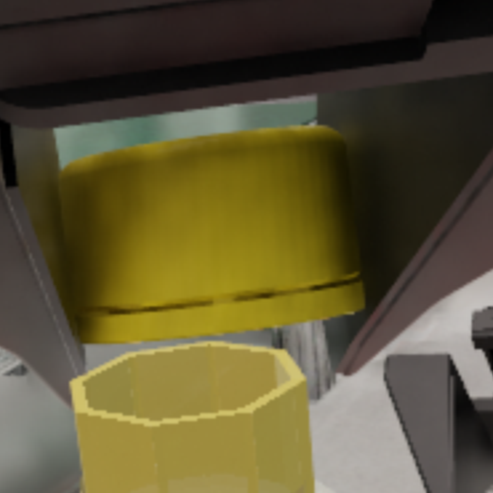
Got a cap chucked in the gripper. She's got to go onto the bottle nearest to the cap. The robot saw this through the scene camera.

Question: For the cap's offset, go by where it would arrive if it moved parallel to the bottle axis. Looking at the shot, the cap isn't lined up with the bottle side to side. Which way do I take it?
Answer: Left

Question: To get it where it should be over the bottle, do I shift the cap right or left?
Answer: left

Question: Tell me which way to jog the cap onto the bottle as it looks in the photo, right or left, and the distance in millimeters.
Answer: Left, 4.4 millimeters

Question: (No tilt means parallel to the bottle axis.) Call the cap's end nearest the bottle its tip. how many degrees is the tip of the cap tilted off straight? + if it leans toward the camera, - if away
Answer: +14°

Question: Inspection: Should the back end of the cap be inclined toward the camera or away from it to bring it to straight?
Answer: The back end should be inclined 14° toward the camera.

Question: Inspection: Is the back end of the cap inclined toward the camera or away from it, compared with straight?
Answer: The back end is inclined 14° away from the camera.

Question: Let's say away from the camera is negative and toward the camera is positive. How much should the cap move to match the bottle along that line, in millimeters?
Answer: +4.5 mm

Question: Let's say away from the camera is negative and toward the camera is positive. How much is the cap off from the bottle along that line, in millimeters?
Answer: -4.5 mm

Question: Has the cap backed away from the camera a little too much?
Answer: Yes
